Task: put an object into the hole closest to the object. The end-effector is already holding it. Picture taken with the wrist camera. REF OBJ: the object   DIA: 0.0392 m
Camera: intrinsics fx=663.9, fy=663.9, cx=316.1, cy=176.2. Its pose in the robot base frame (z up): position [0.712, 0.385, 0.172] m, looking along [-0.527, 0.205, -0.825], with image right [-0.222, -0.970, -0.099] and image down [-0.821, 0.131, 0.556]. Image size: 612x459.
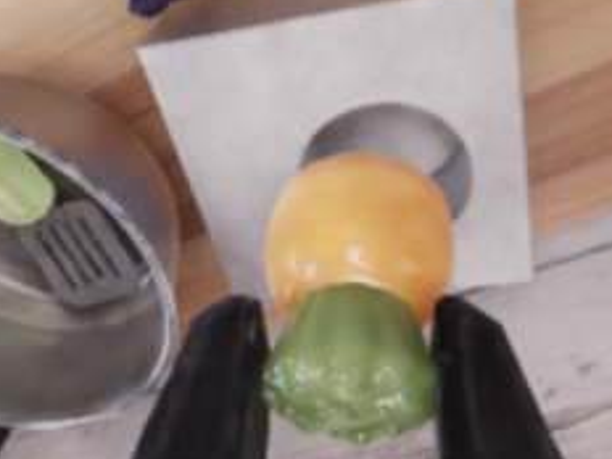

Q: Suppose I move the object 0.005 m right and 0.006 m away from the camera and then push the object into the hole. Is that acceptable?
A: No. Tilt the object's back end 10 deg towards the camera, pivoting on its leading end. Then make that move, and guide it straight in.
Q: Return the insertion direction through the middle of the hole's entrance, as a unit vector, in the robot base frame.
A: [0.00, 0.00, -1.00]
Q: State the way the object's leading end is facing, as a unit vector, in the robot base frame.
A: [0.17, -0.03, -0.99]
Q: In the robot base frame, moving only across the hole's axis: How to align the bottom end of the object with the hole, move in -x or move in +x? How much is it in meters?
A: -x, 0.007 m
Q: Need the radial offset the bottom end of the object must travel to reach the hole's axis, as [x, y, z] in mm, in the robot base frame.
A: [-7.0, -3.3, 0.0]
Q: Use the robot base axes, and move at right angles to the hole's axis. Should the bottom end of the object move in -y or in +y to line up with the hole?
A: -y
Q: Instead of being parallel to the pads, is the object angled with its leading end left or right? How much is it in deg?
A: right, 1 deg
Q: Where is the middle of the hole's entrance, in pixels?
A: (384, 181)
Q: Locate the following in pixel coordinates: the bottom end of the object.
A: (362, 209)
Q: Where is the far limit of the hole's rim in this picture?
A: (380, 249)
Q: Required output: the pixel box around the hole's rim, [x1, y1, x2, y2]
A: [298, 102, 472, 249]
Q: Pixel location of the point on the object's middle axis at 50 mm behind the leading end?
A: (350, 428)
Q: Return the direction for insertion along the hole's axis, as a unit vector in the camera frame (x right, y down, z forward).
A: [0.10, -0.56, 0.82]
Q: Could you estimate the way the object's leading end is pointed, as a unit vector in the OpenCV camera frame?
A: [0.09, -0.69, 0.72]
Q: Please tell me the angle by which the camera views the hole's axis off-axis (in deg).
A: 34 deg
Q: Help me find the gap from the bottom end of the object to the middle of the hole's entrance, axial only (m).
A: 0.020 m
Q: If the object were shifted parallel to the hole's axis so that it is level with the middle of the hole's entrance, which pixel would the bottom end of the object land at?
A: (365, 160)
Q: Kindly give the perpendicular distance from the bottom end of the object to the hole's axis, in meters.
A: 0.008 m
